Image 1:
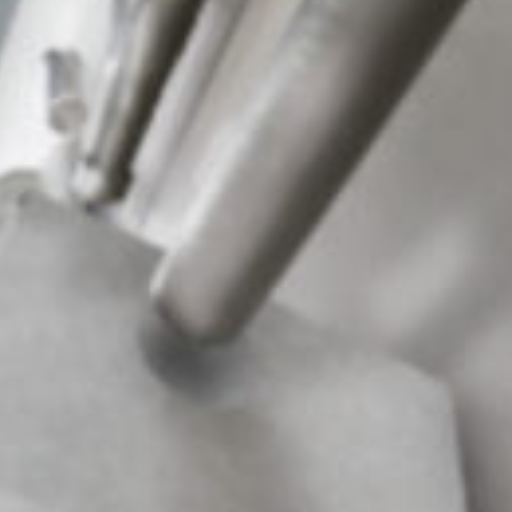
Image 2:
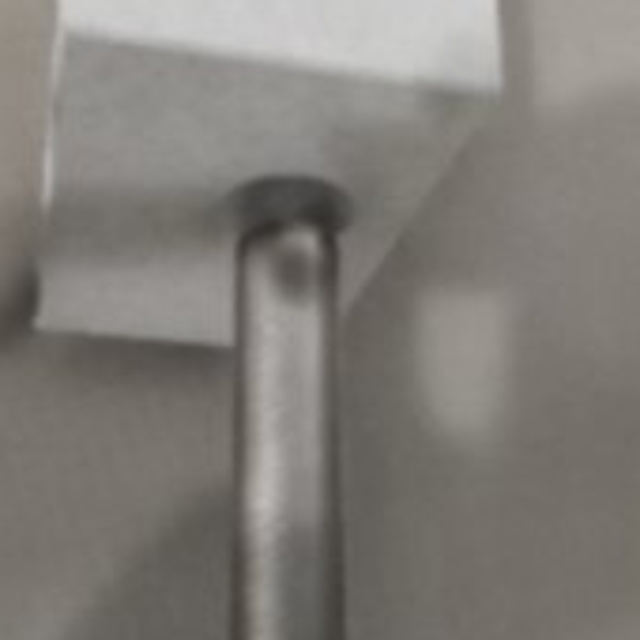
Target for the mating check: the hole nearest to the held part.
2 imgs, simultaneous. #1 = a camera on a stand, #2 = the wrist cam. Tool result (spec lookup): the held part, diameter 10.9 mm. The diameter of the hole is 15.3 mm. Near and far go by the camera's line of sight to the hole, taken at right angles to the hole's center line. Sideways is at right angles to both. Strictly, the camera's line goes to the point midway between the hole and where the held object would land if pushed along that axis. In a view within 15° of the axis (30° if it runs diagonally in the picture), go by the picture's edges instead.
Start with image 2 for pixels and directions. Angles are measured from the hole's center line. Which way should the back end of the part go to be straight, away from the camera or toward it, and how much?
Away from the camera, 4 degrees.
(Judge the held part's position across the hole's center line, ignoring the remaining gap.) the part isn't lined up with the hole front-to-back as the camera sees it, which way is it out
forward, toward the camera
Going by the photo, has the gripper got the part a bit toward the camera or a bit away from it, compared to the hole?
A bit toward the camera, 3.2 mm.
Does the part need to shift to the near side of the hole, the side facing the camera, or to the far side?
far
